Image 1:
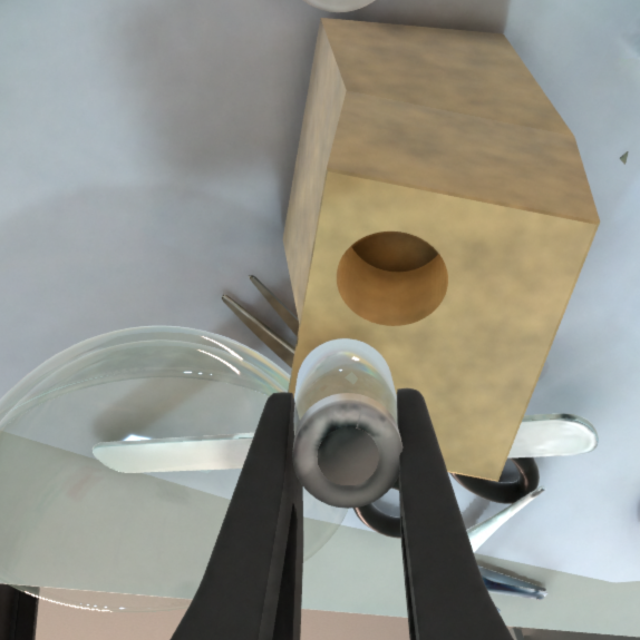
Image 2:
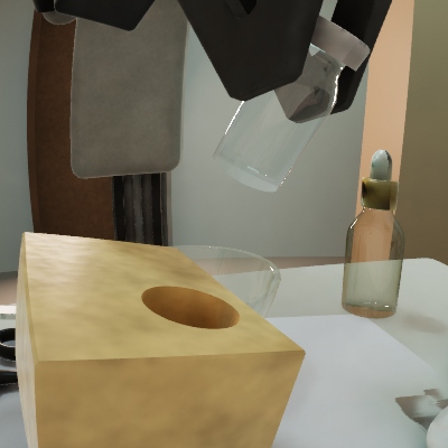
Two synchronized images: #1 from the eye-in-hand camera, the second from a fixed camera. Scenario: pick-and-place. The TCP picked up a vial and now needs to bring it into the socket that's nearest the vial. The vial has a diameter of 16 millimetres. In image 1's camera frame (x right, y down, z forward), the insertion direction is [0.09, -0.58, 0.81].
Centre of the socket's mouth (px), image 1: [391, 280]
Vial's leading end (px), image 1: [344, 385]
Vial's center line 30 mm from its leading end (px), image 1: [347, 446]
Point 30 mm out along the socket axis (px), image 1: [383, 376]
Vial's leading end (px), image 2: [247, 169]
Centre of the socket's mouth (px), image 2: [191, 305]
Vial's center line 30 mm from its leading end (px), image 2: [326, 47]
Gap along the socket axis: 30 mm
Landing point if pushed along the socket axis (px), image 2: [208, 300]
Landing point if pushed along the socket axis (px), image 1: [358, 288]

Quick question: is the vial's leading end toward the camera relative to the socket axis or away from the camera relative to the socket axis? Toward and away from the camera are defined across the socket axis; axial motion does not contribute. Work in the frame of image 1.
Away

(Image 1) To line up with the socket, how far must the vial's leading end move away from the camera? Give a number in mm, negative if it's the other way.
-3

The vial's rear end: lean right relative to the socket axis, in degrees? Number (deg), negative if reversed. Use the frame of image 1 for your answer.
+3.8

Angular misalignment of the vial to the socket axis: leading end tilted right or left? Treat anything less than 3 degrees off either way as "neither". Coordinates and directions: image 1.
Left

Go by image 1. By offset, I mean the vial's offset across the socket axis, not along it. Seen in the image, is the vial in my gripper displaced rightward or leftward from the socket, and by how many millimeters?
Leftward, 6 mm

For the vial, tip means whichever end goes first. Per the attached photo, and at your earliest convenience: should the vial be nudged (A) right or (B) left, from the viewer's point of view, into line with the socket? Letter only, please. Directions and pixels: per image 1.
A

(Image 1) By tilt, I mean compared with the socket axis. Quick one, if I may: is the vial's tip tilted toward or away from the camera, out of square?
Away

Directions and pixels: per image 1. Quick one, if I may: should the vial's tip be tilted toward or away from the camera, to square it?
Toward
